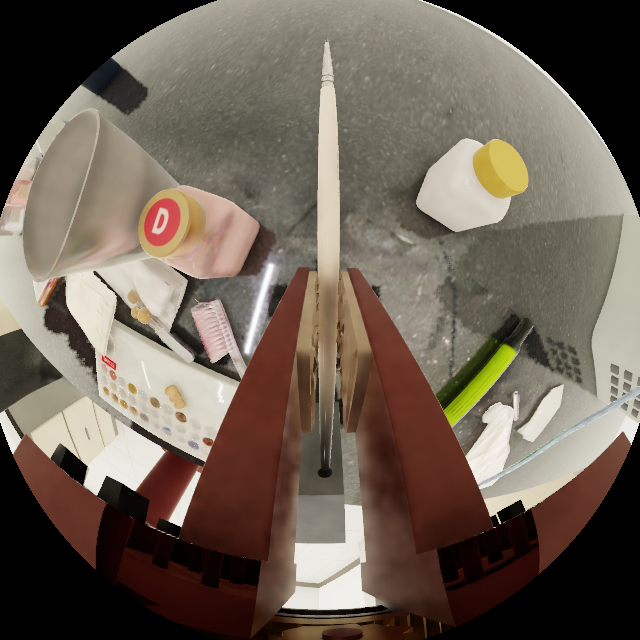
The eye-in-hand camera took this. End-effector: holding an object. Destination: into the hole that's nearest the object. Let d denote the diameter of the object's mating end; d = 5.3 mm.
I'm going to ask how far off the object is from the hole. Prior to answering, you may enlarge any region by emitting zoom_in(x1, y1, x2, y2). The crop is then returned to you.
zoom_in(270, 410, 370, 510)
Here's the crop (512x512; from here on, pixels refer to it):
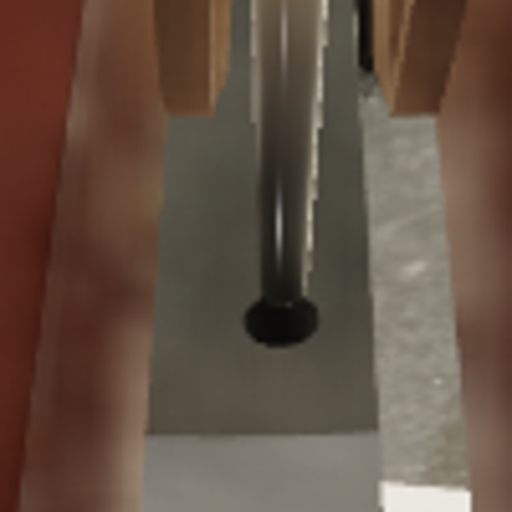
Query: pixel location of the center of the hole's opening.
(281, 319)
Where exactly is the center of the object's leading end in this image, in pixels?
(282, 298)
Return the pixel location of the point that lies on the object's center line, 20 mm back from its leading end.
(286, 140)
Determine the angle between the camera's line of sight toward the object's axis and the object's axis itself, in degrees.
39
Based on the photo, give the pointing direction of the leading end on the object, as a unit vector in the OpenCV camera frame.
[0.00, 0.97, 0.25]
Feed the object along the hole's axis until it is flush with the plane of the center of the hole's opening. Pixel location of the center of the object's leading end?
(286, 330)
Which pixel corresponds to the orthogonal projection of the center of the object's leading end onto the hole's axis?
(277, 287)
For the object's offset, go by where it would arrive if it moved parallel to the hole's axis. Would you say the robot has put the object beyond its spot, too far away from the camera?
No
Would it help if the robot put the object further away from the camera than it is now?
Yes
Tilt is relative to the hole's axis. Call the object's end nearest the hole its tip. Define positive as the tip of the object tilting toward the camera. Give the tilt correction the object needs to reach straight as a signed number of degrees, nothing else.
3
